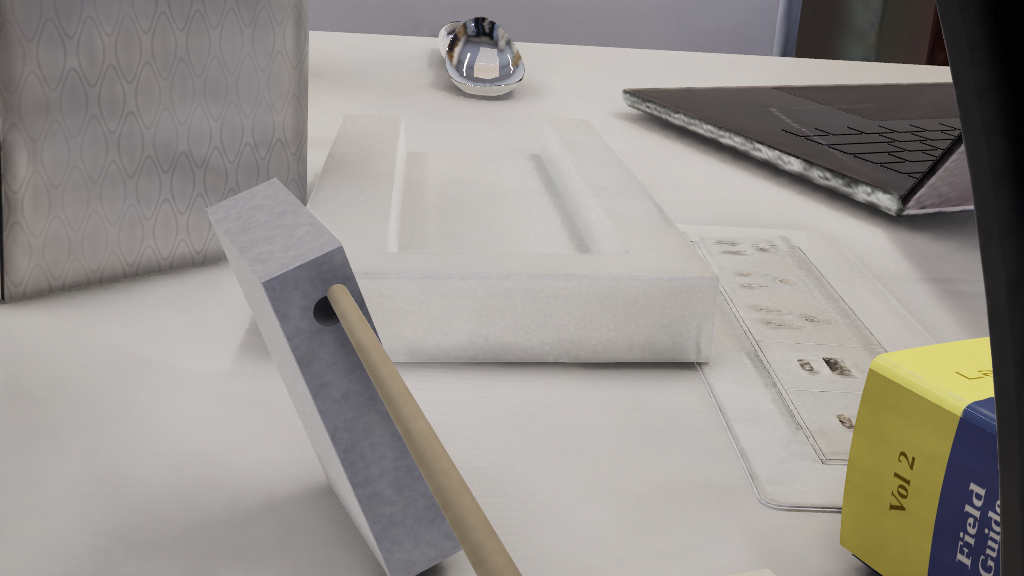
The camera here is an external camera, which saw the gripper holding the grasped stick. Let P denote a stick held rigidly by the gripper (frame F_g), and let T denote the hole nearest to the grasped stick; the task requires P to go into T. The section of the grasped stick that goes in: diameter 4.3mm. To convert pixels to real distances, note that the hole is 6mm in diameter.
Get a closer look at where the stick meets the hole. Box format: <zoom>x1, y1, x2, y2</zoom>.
<zoom>240, 240, 410, 410</zoom>
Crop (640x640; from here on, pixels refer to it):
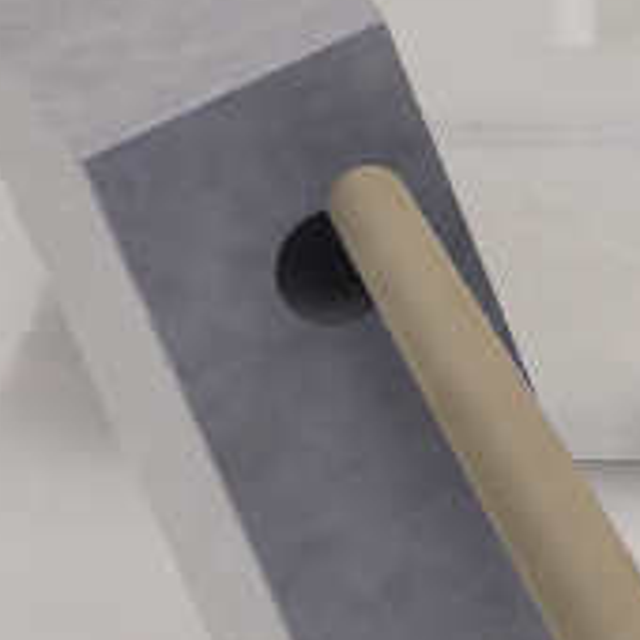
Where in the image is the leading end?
[365, 198]
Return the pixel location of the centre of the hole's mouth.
[337, 266]
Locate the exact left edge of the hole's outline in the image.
[275, 276]
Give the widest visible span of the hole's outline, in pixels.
128 px
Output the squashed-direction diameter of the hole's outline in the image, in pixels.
113 px
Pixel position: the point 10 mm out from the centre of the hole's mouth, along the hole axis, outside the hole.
[400, 341]
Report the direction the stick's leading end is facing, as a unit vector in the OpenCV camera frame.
[-0.38, -0.48, 0.79]
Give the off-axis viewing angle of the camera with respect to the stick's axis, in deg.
33°
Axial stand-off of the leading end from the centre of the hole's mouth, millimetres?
3.0 mm
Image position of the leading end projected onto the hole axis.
[355, 288]
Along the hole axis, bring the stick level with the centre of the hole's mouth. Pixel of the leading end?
[346, 177]
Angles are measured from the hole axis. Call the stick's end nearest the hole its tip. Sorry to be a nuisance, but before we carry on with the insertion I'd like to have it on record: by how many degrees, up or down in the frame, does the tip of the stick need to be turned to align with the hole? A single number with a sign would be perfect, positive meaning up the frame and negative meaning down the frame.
-10°
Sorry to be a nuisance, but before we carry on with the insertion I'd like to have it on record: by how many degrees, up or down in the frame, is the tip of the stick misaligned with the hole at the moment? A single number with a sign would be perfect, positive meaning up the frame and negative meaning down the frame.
+10°
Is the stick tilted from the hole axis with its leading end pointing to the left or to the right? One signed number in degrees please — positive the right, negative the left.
+1
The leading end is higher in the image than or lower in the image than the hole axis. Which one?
Higher
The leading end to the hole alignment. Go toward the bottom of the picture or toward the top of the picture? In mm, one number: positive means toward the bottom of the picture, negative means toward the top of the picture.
+4.4
